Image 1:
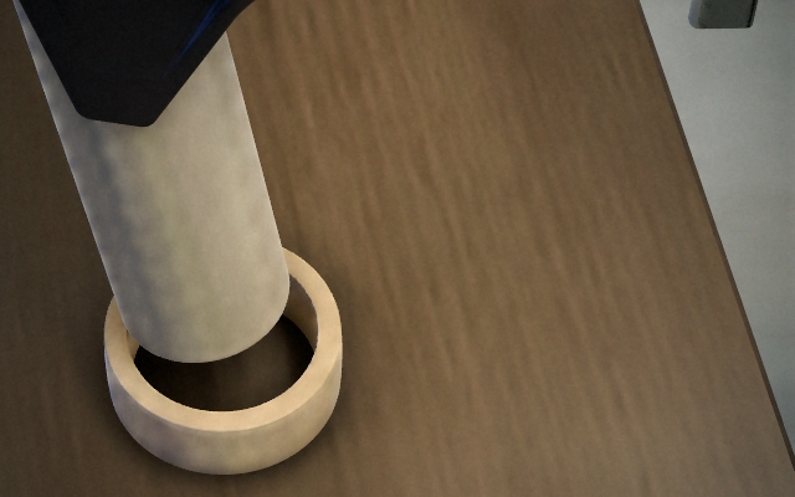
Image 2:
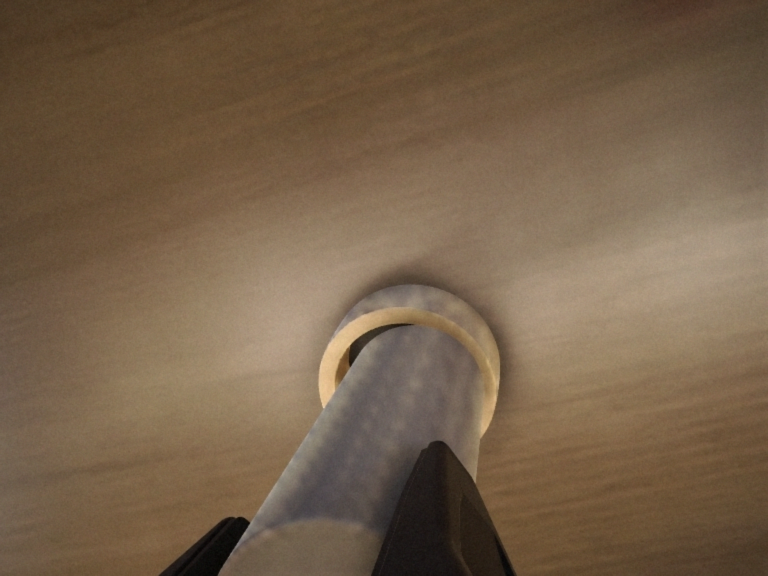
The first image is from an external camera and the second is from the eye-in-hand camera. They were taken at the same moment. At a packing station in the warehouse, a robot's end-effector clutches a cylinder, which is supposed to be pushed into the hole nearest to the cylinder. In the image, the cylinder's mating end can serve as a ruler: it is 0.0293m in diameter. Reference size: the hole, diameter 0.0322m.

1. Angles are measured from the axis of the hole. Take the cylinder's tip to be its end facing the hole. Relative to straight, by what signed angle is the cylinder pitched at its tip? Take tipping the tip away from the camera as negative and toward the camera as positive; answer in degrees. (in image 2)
-9°

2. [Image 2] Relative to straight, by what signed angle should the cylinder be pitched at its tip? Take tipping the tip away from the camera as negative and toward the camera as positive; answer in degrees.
+9°

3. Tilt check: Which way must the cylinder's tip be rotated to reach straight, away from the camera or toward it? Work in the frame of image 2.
The tip must be rotated 9° toward the camera.

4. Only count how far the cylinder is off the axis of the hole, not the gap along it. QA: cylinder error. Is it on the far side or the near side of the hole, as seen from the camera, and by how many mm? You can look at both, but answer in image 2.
Near side, 4.1 mm

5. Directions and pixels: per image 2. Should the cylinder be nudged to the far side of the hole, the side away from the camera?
Yes

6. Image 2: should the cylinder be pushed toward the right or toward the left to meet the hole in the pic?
toward the left
